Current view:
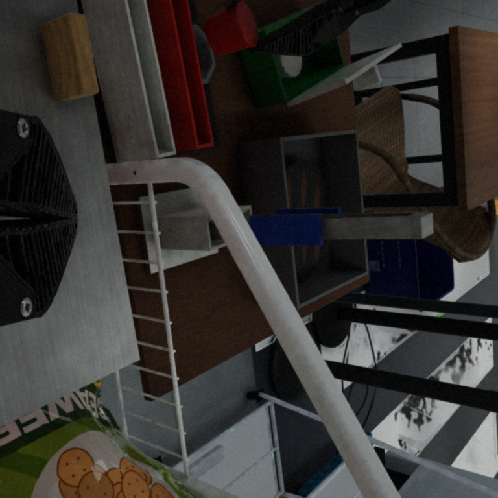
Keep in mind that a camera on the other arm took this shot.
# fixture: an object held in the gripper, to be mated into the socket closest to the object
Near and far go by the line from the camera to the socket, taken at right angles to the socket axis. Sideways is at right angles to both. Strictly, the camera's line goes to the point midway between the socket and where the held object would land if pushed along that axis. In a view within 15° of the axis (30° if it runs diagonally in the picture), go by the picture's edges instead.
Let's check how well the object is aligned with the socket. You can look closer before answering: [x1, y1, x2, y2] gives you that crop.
[130, 0, 290, 160]
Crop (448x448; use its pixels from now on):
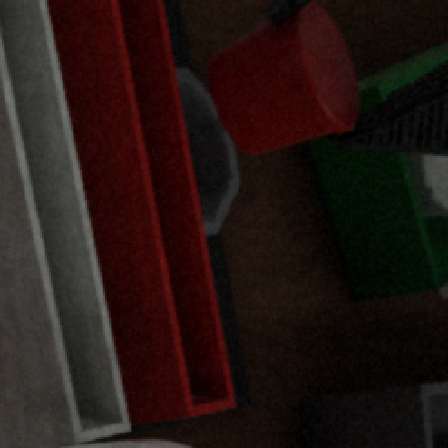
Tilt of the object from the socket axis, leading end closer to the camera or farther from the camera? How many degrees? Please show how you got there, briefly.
Leading end at (236, 104)
30 mm back along its center line: (319, 68)
If it were straight, that would be at (308, 83)
The difference has a component of 18.5 px farther from the camera
At about 2.07 px/mm, that's 18.5 / 2.07 = 8.9 mm
Its tail end leans asin(8.9 / 30) = 17° that way, so its leading end points closer to the camera
Final answer: 17 deg closer
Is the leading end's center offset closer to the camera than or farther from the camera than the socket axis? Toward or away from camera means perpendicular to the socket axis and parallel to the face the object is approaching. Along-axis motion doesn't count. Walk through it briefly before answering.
Leading end at (236, 104), socket at (181, 153)
Gap along the axis ≈ 37.7 mm
Pushed straight in, it lands at (153, 129)
Its miss has a component of 19.6 px closer to the camera
Scale that way ≈ 2.09 px/mm
Offset = 19.6 / 2.09 = 9.4 mm
Final answer: closer
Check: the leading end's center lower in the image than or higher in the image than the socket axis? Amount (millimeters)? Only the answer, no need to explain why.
9.5 mm higher
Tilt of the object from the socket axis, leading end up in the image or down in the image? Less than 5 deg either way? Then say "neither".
down
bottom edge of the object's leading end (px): (255, 155)
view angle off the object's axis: 66 deg
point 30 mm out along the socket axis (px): (245, 135)
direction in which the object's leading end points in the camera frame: [-0.87, 0.20, 0.45]
